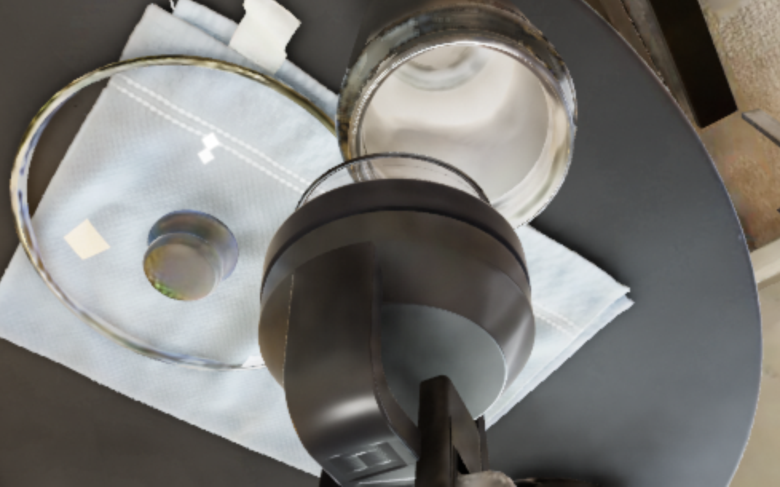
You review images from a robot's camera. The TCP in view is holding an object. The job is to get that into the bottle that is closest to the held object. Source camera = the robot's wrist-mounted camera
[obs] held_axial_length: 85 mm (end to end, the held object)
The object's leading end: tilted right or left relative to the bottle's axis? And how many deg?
1° left

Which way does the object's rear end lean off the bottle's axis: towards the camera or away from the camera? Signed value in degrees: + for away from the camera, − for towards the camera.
+9

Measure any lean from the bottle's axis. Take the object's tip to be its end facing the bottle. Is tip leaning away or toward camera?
toward

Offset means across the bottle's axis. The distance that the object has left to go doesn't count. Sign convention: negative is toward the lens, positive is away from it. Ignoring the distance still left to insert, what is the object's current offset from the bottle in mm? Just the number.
25.2

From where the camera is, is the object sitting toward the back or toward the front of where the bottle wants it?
back
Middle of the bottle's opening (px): (461, 150)
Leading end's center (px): (394, 233)
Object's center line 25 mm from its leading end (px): (395, 289)
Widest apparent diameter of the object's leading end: 203 px
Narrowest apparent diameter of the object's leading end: 152 px
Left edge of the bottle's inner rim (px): (354, 158)
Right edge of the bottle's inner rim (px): (569, 141)
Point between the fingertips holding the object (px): (406, 417)
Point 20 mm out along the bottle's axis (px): (467, 178)
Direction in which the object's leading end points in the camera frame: [-0.04, -0.57, 0.82]
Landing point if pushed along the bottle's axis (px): (394, 221)
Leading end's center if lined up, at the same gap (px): (463, 160)
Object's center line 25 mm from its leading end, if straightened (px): (392, 280)
